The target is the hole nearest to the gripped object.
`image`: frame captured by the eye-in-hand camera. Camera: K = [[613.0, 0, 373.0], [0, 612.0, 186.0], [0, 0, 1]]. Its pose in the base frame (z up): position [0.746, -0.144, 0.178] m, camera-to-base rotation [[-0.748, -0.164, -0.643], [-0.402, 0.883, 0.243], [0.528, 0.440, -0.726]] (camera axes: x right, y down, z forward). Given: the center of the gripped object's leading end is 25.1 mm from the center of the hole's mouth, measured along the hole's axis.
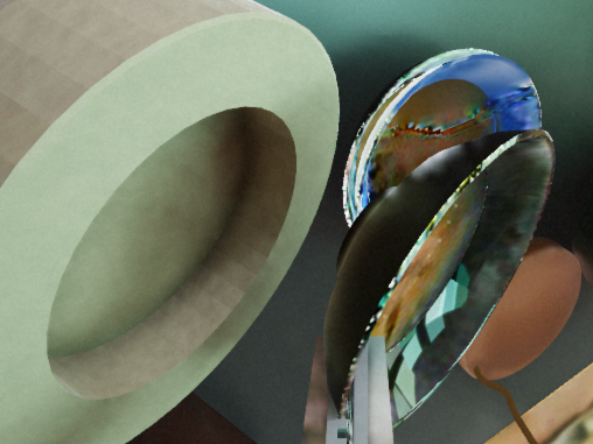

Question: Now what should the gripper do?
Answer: Swing the gripped object's tail end 3° up in the image and 8° away from the camera, pivoting on its leading end. Shift the gripped object 26.1 mm down in the image and 27.3 mm towards the camera. Then guide it straight in.
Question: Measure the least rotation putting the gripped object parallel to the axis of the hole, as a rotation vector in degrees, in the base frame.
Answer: [0, -9, 0]
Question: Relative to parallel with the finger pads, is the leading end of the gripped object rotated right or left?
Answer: left
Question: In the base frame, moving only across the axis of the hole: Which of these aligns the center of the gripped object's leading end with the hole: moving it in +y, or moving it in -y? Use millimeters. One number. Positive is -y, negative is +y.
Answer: -12.9
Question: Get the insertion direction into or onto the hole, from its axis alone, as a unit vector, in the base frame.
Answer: [0.50, 0.00, -0.87]
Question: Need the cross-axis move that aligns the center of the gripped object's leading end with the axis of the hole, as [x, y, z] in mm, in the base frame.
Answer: [30.8, 12.9, 17.7]
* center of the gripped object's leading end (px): (374, 235)
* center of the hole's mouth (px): (195, 254)
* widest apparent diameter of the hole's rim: 346 px
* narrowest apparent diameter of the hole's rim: 166 px
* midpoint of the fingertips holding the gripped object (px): (351, 356)
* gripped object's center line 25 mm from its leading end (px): (454, 287)
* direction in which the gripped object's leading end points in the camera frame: [-0.76, -0.46, 0.45]
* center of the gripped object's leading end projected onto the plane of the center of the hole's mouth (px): (297, 190)
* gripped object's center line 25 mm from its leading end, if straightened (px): (459, 285)
